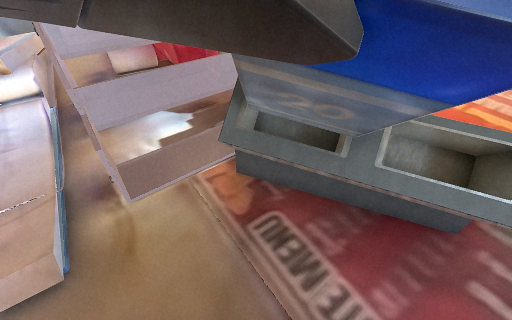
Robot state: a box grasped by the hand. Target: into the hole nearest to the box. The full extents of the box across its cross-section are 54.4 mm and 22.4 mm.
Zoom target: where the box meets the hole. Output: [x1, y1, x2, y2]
[200, 0, 430, 230]
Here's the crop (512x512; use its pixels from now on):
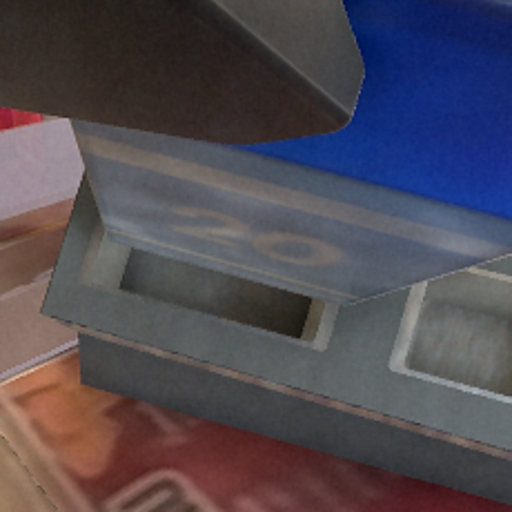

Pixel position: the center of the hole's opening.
(210, 263)

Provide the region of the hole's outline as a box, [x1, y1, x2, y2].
[89, 190, 343, 343]

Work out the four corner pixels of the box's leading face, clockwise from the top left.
(134, 144), (375, 208), (347, 307), (106, 241)

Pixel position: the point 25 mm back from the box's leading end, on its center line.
(265, 184)

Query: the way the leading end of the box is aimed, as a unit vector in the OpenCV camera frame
[0.05, 0.02, 1.00]

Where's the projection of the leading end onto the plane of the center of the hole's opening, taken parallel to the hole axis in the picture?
(238, 241)

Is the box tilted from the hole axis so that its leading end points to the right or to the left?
left

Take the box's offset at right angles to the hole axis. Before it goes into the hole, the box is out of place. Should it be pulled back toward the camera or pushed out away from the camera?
Pulled back

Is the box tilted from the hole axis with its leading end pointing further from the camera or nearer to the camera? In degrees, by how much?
4° further

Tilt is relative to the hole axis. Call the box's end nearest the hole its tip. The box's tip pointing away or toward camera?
away

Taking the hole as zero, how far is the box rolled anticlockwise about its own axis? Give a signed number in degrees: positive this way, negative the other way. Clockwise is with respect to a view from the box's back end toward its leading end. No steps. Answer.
1

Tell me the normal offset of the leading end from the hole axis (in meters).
0.0083
